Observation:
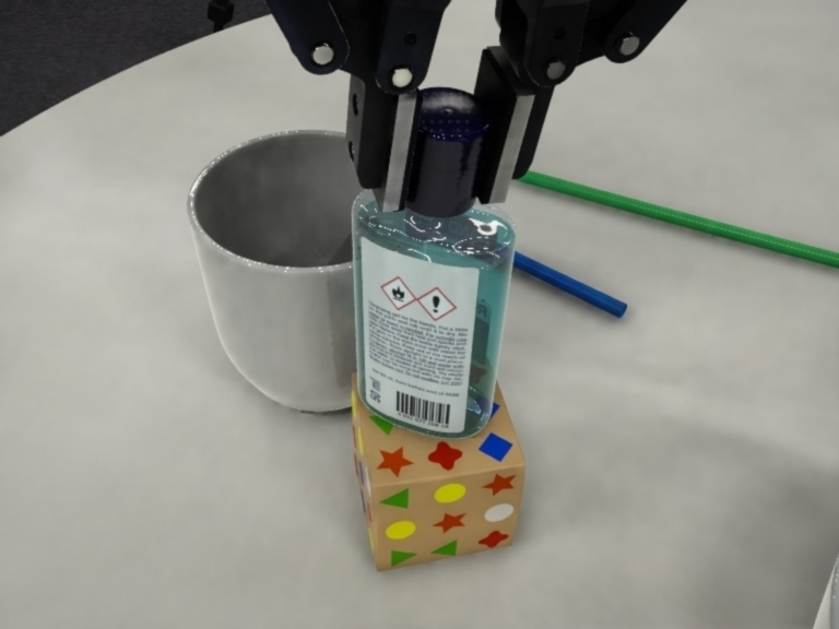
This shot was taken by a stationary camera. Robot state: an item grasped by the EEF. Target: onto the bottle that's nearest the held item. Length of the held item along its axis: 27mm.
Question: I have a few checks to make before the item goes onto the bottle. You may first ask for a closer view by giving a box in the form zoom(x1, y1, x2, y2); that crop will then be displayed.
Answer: zoom(340, 60, 530, 250)
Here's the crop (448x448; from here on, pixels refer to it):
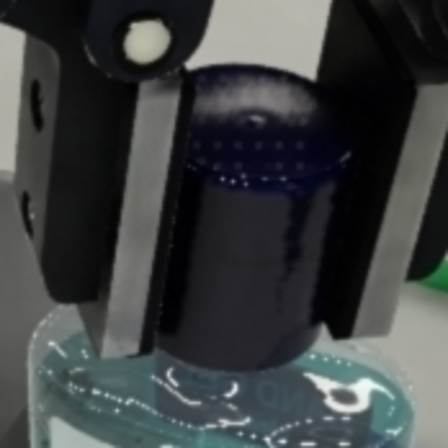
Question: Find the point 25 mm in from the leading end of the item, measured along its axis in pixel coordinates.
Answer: [253, 132]
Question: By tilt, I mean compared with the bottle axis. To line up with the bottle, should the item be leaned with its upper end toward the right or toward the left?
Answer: Its upper end should be leaned toward the left.
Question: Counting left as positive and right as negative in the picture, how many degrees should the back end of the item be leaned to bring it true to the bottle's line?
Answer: 5°
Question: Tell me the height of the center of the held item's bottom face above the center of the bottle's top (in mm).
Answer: 4.6 mm
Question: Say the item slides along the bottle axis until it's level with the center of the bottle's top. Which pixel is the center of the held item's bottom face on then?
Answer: [223, 340]
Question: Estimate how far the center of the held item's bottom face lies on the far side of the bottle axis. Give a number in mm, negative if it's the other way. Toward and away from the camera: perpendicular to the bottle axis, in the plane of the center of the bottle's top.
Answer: -0.2
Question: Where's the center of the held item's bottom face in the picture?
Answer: [225, 309]
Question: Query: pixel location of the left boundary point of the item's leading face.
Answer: [126, 297]
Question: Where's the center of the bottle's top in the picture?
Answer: [221, 339]
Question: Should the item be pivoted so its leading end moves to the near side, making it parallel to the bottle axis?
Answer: yes
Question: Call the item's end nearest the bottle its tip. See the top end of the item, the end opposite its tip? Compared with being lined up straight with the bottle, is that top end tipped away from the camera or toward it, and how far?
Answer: Toward the camera, 3 degrees.
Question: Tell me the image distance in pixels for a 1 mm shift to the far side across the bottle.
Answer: 4.9
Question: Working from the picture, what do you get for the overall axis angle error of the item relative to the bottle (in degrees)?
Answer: 6°
